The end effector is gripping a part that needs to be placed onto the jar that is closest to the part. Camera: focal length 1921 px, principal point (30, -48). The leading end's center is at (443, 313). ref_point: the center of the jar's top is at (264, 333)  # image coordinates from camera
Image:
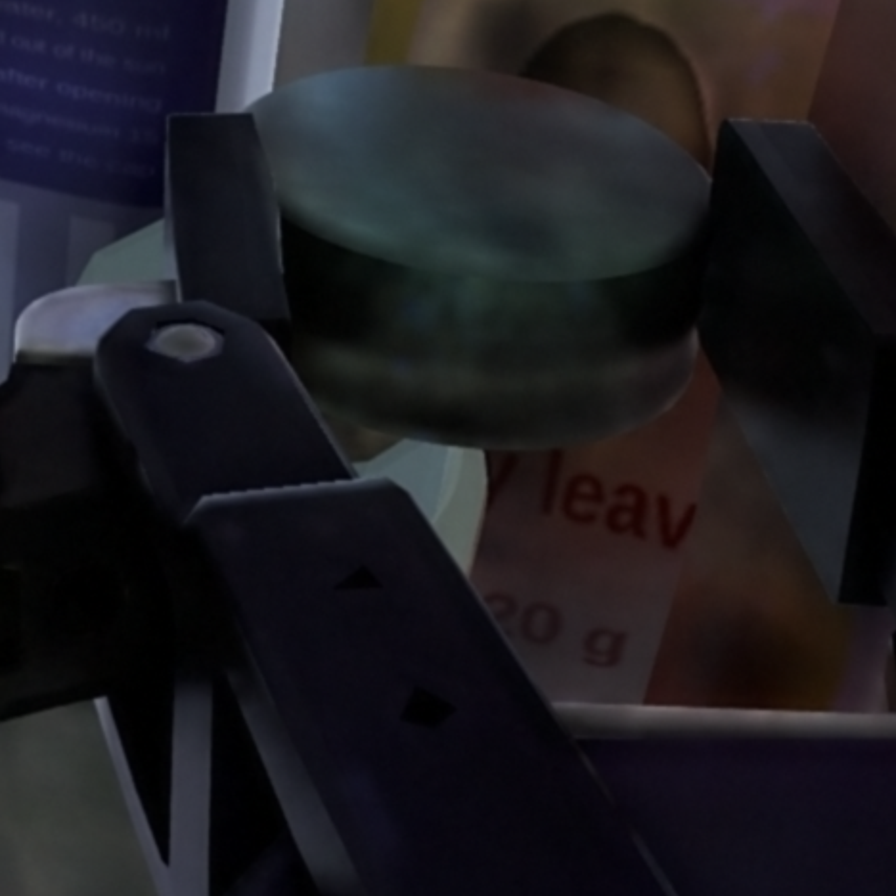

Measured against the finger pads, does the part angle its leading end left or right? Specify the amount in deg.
Left, 3°
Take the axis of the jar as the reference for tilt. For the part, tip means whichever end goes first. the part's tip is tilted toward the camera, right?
yes
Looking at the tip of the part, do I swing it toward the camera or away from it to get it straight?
Away
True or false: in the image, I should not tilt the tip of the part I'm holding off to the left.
False
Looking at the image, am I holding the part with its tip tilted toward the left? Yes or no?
No
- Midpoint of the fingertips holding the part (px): (471, 223)
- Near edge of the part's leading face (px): (432, 445)
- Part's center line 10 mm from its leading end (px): (456, 215)
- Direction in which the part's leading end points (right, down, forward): [-0.05, 0.95, 0.32]
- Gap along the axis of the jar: 7 mm
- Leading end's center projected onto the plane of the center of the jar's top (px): (433, 369)
